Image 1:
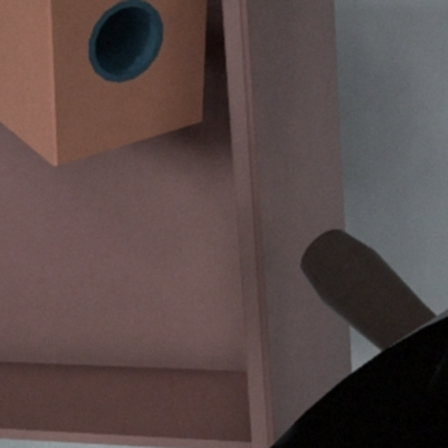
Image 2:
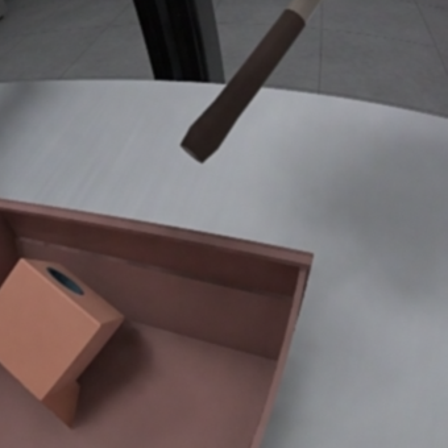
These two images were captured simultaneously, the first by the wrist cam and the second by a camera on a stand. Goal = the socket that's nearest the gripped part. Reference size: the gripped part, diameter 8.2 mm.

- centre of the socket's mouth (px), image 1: [126, 41]
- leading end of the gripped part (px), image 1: [324, 253]
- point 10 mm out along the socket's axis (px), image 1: [172, 72]
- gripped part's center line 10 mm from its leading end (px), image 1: [379, 305]
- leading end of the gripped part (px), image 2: [191, 154]
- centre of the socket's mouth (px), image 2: [65, 280]
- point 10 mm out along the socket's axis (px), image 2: [88, 248]
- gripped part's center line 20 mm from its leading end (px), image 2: [240, 90]
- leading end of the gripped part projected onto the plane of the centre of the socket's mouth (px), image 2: [87, 301]
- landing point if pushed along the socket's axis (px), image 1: [115, 99]
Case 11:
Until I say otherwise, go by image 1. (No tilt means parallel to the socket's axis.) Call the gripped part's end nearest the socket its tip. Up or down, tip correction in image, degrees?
Down 6°
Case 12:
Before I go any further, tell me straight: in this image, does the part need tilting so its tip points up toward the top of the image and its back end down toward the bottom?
No
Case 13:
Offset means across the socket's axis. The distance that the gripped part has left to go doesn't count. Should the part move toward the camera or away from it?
toward
